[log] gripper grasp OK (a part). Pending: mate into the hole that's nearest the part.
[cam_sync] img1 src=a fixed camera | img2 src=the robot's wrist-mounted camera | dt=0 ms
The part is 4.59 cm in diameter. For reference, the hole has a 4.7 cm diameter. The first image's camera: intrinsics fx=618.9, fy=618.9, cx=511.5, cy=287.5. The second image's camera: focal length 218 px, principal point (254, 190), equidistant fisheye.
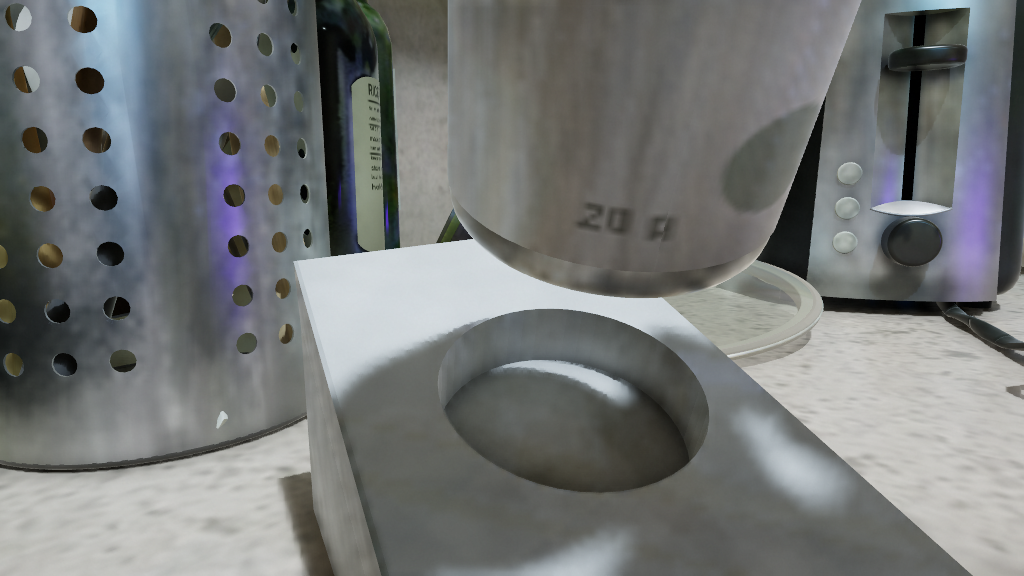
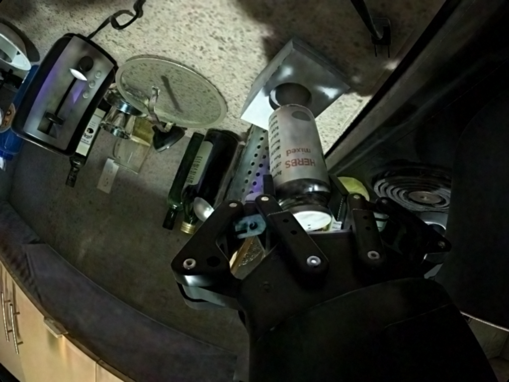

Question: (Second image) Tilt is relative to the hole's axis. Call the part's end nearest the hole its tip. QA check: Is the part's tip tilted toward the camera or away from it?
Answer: The tip is tilted 2° away from the camera.
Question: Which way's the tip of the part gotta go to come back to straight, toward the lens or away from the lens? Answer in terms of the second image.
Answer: Toward
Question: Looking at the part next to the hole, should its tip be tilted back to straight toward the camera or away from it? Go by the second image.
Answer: Its tip should be tilted back toward the camera.
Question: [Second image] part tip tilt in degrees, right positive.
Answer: -5
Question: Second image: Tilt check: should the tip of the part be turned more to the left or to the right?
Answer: right
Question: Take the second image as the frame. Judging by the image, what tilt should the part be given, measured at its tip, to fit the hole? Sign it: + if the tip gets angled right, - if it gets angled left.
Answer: 5°
